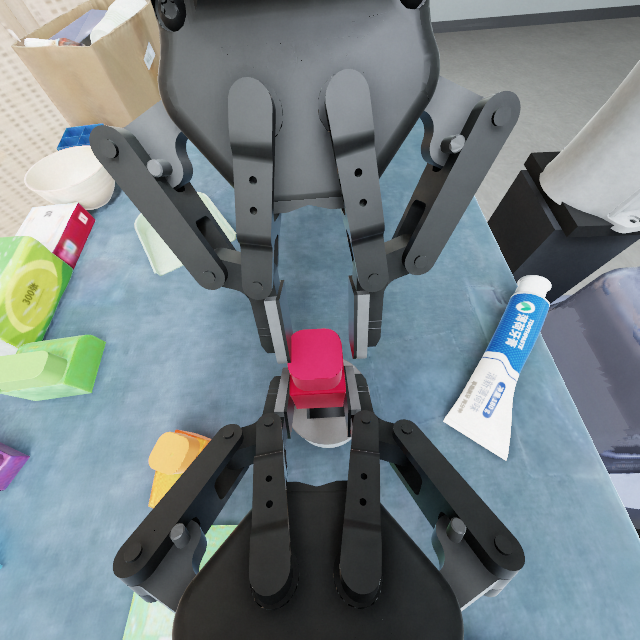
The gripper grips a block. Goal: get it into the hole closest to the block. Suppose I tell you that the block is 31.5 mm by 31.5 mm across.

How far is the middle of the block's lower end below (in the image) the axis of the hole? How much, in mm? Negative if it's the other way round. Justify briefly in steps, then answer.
Lower end at (319, 384), hole at (326, 396)
Gap along the axis ≈ 48.4 mm
Pushed straight in, it lands at (321, 399)
Its miss has a component of 2.7 px down in the image
Scale that way ≈ 1.18 px/mm
Offset = 2.7 / 1.18 = 2.3 mm
Answer: 2.3
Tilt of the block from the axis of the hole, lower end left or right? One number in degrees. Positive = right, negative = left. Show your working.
Lower end at (319, 384)
50 mm back along its center line: (315, 358)
If it were straight, that would be at (314, 361)
The difference has a component of 0.9 px right
At about 1.86 px/mm, that's 0.9 / 1.86 = 0.5 mm
Its upper end leans asin(0.5 / 50) = 1° that way, so its lower end points left
Answer: -1
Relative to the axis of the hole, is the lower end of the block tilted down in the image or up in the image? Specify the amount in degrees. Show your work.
Lower end at (319, 384)
50 mm back along its center line: (315, 358)
If it were straight, that would be at (314, 361)
The difference has a component of 2.8 px up in the image
At about 1.78 px/mm, that's 2.8 / 1.78 = 1.6 mm
Its upper end leans asin(1.6 / 50) = 2° that way, so its lower end points down in the image
Answer: down, 2 degrees
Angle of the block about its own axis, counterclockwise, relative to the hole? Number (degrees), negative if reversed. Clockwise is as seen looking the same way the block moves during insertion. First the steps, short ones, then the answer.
Across its lower end, its midline runs from (296, 386) to (341, 383)
Matched to the hole, that would run from (296, 386) to (341, 383)
So it's rolled about 0°
Answer: 0
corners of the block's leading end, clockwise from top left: (296, 364), (339, 362), (343, 406), (296, 409)
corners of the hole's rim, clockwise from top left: (305, 378), (344, 375), (348, 416), (306, 418)
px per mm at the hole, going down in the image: 1.2
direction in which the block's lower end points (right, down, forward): [0.04, 0.50, 0.87]
